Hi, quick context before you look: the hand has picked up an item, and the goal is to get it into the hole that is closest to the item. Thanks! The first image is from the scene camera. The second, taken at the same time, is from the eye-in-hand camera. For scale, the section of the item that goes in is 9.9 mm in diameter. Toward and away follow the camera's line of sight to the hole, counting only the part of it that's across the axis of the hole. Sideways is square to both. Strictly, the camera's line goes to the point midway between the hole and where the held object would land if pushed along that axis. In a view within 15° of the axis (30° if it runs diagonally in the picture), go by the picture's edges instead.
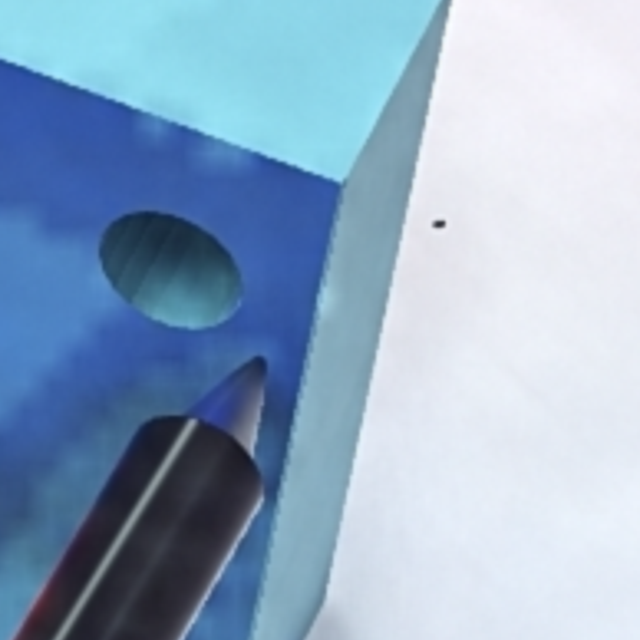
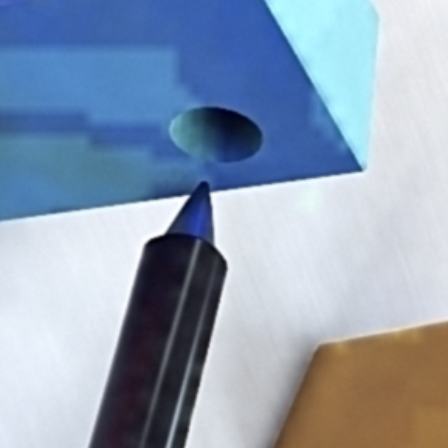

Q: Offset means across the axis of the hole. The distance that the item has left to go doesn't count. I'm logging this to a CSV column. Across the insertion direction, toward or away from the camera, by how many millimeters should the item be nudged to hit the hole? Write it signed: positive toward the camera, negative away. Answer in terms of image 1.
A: 3
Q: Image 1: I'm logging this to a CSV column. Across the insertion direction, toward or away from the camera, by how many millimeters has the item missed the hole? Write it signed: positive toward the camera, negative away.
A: -3
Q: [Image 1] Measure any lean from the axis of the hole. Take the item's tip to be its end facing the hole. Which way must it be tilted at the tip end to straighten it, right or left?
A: left
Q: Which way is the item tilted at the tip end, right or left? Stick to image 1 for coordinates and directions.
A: Right
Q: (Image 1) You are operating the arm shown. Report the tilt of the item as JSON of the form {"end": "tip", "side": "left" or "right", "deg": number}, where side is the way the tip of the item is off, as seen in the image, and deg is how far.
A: {"end": "tip", "side": "right", "deg": 2}
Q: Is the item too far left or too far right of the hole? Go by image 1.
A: right
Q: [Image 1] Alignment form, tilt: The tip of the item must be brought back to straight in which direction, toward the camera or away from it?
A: The tip must be brought back 5° away from the camera.
